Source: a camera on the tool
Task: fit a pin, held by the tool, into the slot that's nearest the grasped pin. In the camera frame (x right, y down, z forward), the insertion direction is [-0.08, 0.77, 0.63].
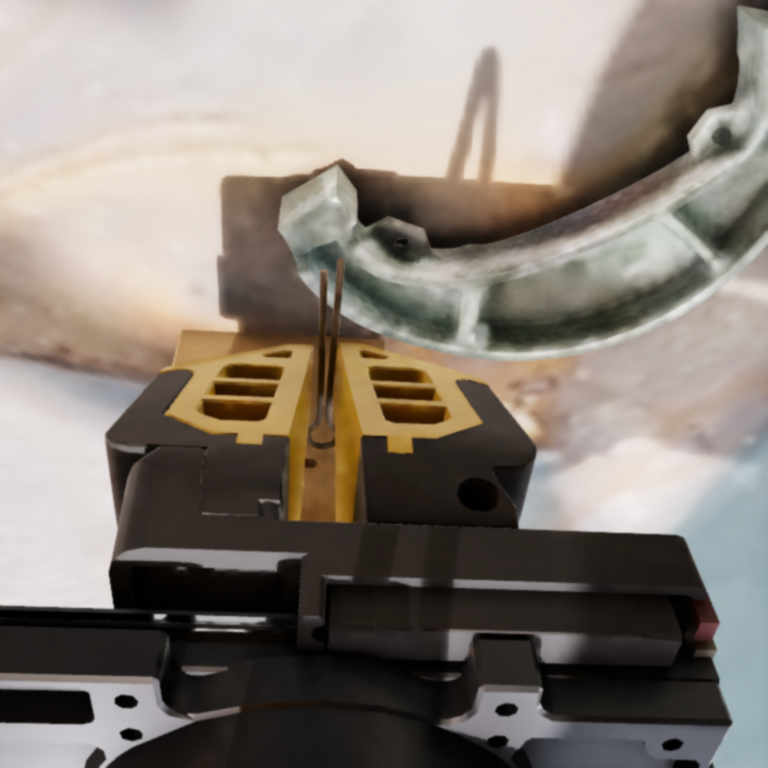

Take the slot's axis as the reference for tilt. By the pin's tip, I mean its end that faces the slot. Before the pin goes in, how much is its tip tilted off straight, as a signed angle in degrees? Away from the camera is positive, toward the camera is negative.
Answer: -2°

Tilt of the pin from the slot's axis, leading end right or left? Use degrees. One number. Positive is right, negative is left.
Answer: 0

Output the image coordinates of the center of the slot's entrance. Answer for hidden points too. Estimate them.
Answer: (295, 462)

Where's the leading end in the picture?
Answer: (322, 448)

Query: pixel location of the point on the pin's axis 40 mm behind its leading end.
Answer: (330, 298)

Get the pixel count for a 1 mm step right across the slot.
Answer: 4.4

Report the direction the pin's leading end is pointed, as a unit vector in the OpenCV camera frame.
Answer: [-0.08, 0.79, 0.61]

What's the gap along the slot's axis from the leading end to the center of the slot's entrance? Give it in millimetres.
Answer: 4.6 mm

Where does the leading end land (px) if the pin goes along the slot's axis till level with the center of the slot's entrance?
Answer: (321, 462)

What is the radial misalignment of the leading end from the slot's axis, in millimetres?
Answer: 5.9 mm
